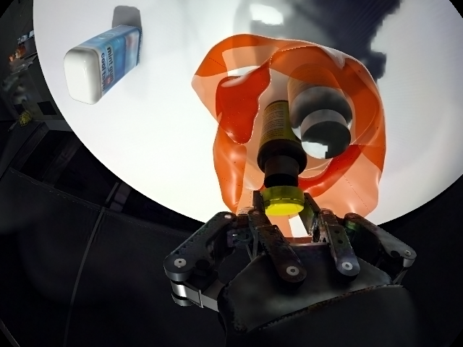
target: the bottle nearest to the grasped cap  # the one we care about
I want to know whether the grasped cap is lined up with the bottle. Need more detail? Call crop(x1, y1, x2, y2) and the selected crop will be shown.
crop(220, 150, 320, 250)
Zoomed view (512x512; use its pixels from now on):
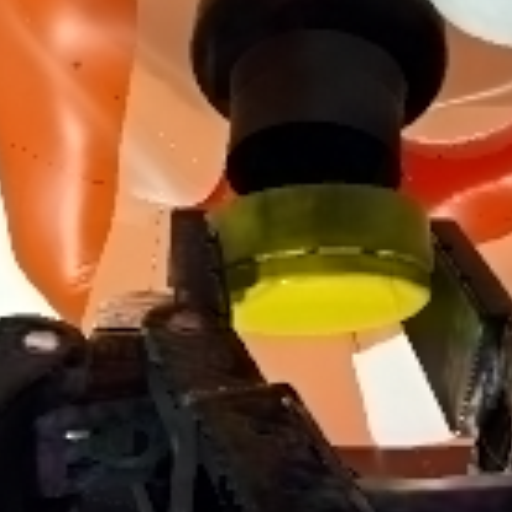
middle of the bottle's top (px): (314, 175)
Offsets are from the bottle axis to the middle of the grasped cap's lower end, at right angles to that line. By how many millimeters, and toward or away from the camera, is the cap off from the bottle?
2.4 mm away from the camera.
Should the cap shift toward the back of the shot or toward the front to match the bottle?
Toward the front
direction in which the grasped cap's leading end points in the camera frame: [0.05, -0.90, 0.43]
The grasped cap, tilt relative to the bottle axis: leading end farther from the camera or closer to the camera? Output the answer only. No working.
closer
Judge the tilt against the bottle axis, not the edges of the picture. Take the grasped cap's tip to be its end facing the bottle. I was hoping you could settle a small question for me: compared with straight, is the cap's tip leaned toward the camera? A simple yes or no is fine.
Yes
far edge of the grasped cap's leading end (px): (309, 260)
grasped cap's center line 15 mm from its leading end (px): (317, 310)
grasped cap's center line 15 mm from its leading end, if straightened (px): (308, 303)
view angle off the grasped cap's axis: 71°
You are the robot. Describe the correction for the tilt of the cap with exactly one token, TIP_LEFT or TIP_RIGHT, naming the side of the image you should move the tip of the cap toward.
TIP_RIGHT
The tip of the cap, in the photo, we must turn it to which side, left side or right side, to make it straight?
right
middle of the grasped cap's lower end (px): (314, 226)
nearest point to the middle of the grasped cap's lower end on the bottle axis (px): (311, 218)
